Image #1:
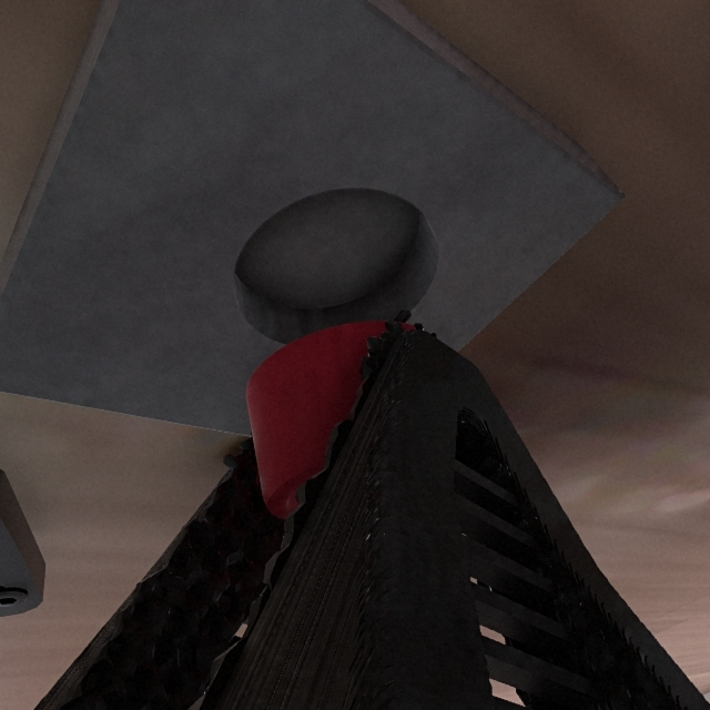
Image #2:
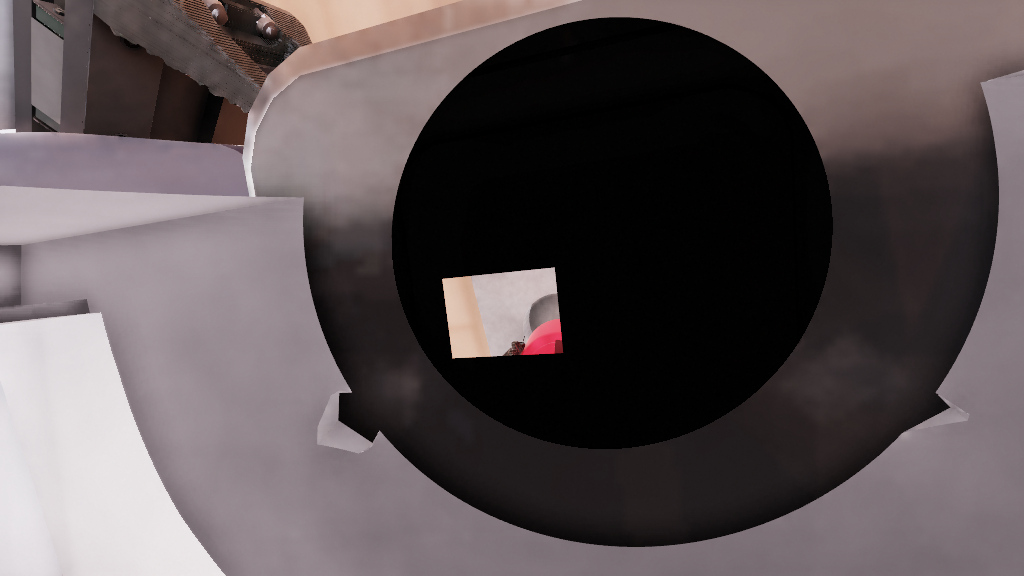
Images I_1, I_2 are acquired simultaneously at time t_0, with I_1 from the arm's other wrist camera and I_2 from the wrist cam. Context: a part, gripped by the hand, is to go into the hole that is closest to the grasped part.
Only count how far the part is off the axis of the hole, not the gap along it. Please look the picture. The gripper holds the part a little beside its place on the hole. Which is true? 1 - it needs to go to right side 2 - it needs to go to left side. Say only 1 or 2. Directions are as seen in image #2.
2

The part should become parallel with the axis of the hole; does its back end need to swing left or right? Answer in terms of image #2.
Left

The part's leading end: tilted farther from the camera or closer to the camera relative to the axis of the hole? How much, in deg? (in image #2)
Farther, 9°

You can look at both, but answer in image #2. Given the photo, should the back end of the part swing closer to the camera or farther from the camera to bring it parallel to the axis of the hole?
Farther
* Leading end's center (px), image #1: (344, 376)
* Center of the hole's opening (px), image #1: (338, 278)
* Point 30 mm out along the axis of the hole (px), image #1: (382, 411)
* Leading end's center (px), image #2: (564, 356)
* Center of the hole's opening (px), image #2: (562, 332)
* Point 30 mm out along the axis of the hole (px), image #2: (549, 364)
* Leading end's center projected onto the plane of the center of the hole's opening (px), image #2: (571, 334)
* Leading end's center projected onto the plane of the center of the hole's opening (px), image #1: (319, 290)
